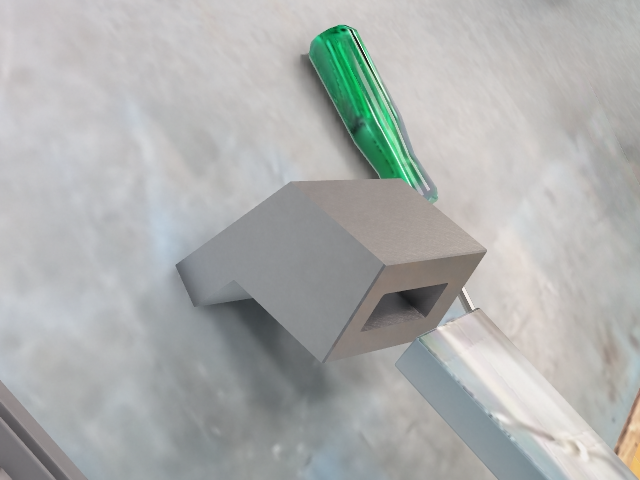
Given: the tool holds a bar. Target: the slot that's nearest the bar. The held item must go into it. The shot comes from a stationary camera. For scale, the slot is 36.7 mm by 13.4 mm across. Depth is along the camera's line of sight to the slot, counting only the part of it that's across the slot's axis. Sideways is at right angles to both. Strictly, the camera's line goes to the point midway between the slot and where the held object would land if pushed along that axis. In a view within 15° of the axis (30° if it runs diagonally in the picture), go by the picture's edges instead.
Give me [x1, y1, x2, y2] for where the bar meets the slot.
[260, 100, 640, 480]
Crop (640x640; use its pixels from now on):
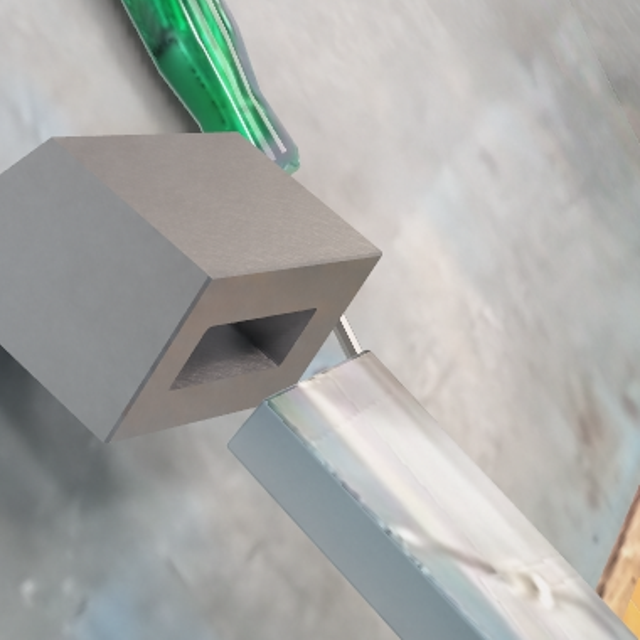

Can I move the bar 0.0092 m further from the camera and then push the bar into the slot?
Not yet. Swing the bar's back end 6° toward the top of the picture and 6° nearer to the camera, pivoting on its leading end. Roll it 6° clockwise, as seen from its back end. Then make that move, and slide it straight in.

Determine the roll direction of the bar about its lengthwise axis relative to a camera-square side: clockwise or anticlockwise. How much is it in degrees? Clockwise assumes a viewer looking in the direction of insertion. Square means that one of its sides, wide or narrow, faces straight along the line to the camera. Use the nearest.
anticlockwise, 31°

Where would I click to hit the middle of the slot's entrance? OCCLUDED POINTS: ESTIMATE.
(245, 348)

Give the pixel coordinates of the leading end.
(296, 392)

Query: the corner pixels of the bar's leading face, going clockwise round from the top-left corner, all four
(260, 392), (369, 346), (329, 392), (218, 441)

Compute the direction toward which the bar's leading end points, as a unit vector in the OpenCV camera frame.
[-0.63, -0.70, 0.32]

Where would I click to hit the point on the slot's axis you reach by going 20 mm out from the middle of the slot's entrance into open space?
(332, 424)

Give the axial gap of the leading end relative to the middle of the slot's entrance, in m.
0.0148 m

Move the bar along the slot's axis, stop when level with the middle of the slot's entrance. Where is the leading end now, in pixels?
(231, 334)
